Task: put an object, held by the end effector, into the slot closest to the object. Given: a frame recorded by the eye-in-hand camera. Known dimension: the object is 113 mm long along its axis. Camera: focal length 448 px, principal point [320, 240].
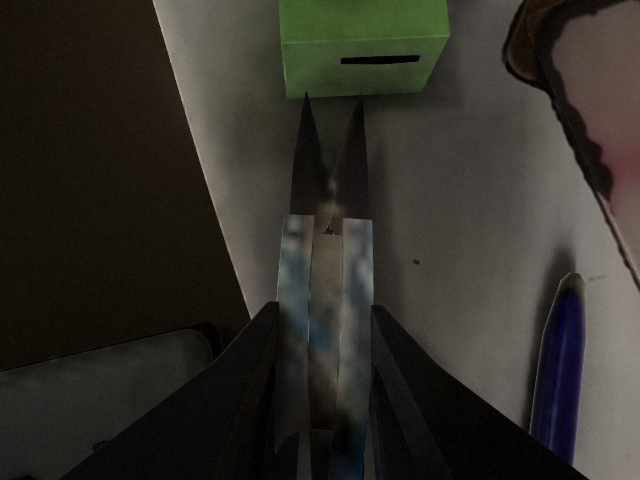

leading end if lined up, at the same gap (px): [382, 87]
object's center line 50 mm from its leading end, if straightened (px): [346, 257]
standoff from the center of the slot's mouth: 8.9 mm
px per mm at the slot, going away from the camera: 1.8

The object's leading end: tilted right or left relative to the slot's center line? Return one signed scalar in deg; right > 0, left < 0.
5

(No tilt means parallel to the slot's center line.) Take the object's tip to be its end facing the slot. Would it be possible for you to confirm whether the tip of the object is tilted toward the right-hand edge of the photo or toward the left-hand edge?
It is tilted toward the right-hand edge.
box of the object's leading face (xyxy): [305, 88, 362, 93]
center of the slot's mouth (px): [380, 60]
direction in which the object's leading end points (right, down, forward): [0.04, -0.96, 0.28]
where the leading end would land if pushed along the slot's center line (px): [331, 63]

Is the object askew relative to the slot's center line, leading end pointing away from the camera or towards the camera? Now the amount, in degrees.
away, 8°

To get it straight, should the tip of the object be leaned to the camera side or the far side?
Lean it 8° to the camera side.
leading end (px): [333, 91]
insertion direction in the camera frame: [-0.06, -0.99, 0.16]
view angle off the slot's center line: 60°

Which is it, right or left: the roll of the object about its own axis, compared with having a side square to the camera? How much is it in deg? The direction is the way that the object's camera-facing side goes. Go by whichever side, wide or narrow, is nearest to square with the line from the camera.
right, 1°
